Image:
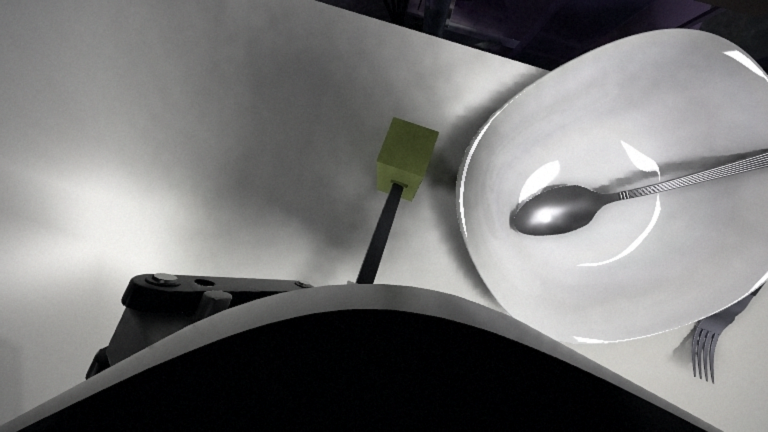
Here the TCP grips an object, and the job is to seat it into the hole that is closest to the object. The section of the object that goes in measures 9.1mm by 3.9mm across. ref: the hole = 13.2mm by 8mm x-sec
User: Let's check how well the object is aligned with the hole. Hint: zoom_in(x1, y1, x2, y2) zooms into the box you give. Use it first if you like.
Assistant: zoom_in(350, 160, 450, 260)
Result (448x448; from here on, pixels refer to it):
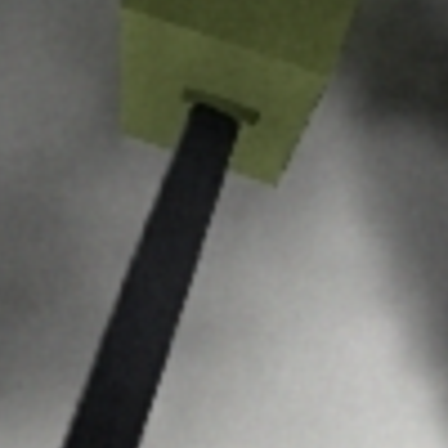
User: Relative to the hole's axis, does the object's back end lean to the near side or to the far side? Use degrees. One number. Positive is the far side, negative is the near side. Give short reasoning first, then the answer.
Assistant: If it were straight, the object would be seen about 70° from end-on
It's seen about 64° from end-on
Its back end leans 70 - 64 = 6° to the near side, so its leading end points to the far side
Answer: -6
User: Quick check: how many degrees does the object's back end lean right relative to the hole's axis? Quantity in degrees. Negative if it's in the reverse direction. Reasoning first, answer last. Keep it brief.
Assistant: Leading end at [218, 110]
50 mm back along its center line: [115, 399]
If it were straight, that would be at [113, 402]
The difference has a component of 1.7 px right
At about 6.64 px/mm, that's 1.7 / 6.64 = 0.3 mm
Its back end leans asin(0.3 / 50) = 0° that way
Answer: 0
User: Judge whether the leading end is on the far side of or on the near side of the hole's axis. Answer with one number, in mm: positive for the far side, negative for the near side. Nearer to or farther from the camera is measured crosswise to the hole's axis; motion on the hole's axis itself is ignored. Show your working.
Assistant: Leading end at [218, 110], hole at [220, 105]
Gap along the axis ≈ 0.9 mm
Pushed straight in, it lands at [219, 105]
Its miss has a component of 0.1 px to the far side
Scale that way ≈ 2.17 px/mm
Offset = 0.1 / 2.17 = 0.0 mm
Answer: 0.0
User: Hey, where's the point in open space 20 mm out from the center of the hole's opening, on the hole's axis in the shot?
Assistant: [179, 218]
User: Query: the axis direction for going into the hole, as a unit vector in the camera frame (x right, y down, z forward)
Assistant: [0.33, -0.92, 0.21]
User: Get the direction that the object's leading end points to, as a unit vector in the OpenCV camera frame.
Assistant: [0.32, -0.90, 0.30]
